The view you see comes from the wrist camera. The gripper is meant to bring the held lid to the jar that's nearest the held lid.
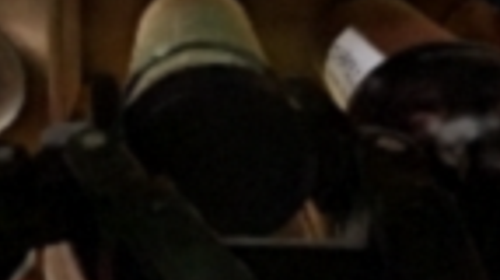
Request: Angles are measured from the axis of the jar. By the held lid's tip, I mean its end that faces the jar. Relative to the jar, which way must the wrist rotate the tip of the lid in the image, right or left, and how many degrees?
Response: Right, 8 degrees

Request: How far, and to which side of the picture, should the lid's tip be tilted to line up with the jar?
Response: 8° to the right

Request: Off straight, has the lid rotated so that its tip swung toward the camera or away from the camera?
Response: Toward the camera

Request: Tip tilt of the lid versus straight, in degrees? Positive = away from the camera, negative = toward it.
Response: -7°
